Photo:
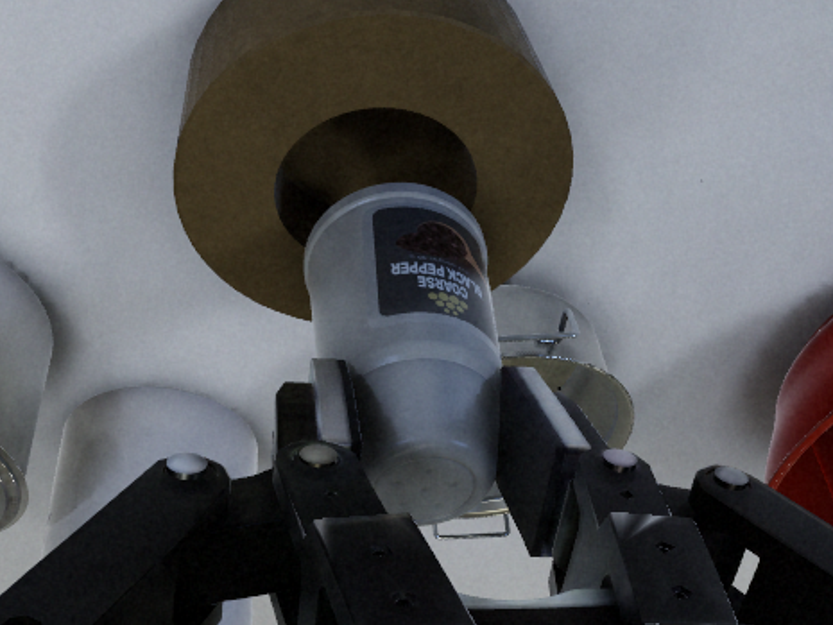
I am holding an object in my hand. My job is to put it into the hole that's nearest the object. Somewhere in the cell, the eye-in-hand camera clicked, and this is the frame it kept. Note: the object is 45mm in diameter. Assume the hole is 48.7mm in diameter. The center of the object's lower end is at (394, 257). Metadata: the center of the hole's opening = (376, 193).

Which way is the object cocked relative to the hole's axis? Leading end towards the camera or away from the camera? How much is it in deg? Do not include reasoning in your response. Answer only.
Away, 7°
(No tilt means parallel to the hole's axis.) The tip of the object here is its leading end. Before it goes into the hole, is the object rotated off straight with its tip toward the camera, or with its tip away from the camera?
It's rotated with its tip away from the camera.
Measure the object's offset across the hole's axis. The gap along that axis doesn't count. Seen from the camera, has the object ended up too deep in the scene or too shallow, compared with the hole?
Too deep
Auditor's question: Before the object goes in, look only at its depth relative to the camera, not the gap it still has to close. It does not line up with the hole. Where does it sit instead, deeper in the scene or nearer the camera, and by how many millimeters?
Deeper in the scene, 16.9 mm
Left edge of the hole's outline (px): (275, 207)
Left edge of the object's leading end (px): (305, 269)
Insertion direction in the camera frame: [0.02, -0.72, 0.70]
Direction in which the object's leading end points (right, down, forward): [0.05, -0.63, 0.78]
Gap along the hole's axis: 5.2 mm
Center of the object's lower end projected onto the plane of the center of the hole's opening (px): (392, 243)
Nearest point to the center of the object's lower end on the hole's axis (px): (378, 207)
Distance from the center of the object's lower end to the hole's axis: 17.0 mm
